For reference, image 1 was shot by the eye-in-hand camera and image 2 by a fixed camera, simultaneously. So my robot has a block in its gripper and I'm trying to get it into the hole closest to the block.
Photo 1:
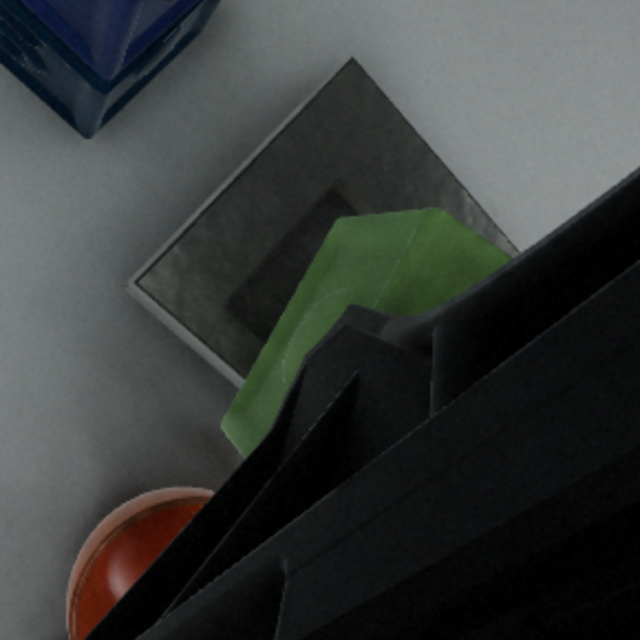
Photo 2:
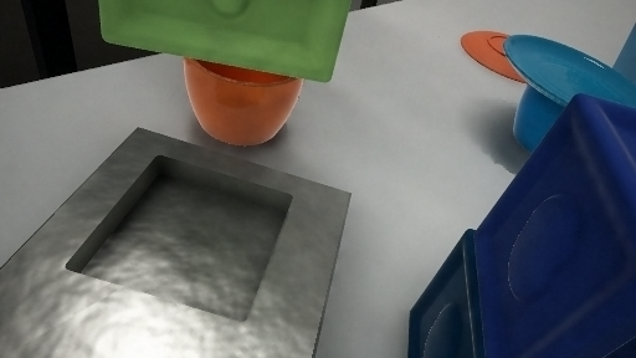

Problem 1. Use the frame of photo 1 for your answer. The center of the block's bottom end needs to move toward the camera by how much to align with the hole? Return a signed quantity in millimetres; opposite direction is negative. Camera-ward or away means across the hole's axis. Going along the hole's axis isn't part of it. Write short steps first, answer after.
Photo 1: leading end at x=375, y=373, hole at x=346, y=299
Photo 2: leading end at x=234, y=31, hole at x=195, y=226
Let g be the gap along the axis, d the offset away from photo 1's camera, and s the offset downward in photo 1
s ≈ 19.9 mm
In photo 1 it looks 5.3 mm out along the axis: 0.38 g + 0.92 d - 0.1 s = 5.3
In photo 2 it looks 56.1 mm out along the axis: 0.63 g - 0.24 d + 0.74 s = 56.1
Solving: g = 59.4 mm, d = -16.6 mm
=> -16.6
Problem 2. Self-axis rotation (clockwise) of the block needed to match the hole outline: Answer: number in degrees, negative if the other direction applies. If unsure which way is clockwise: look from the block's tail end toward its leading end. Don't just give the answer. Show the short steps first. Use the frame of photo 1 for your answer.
Across its leading end, its midline runs from x=319, y=475 to x=430, y=273
Matched to the hole, that would run from x=298, y=461 to x=449, y=289
So it's rolled about 13° counterclockwise
=> 13
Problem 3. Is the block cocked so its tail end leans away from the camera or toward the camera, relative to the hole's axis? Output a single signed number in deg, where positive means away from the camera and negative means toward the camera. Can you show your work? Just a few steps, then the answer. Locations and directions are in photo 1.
Leading end at x=375, y=373
10 mm back along its center line: x=391, y=380
If it were straight, that would be at x=394, y=375
The difference has a component of 2.6 px toward the camera
At about 3.98 px/mm, that's 2.6 / 3.98 = 0.7 mm
Its tail end leans asin(0.7 / 10) = 4° that way, so its leading end points away from the camera
=> -4
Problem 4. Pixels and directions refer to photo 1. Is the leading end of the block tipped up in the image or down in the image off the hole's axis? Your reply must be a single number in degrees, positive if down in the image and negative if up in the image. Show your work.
Leading end at x=375, y=373
10 mm back along its center line: x=391, y=380
If it were straight, that would be at x=394, y=375
The difference has a component of 4.7 px down in the image
At about 4.42 px/mm, that's 4.7 / 4.42 = 1.1 mm
Its tail end leans asin(1.1 / 10) = 6° that way, so its leading end points up in the image
=> -6
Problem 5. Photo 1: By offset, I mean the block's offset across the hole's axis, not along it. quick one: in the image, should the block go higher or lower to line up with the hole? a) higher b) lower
a
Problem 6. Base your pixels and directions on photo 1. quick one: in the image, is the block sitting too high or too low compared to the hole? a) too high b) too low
b
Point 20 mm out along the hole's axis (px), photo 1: x=372, y=297
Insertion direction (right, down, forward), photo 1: [-0.47, -0.03, 0.88]
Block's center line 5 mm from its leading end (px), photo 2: x=235, y=13
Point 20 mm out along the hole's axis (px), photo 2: x=195, y=184
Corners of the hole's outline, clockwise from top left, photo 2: x=158, y=153, x=293, y=195, x=244, y=325, x=62, y=267
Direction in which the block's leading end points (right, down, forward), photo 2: [-0.21, 0.79, 0.57]
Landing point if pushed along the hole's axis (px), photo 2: x=222, y=177
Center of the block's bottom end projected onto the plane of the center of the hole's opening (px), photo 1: x=294, y=363
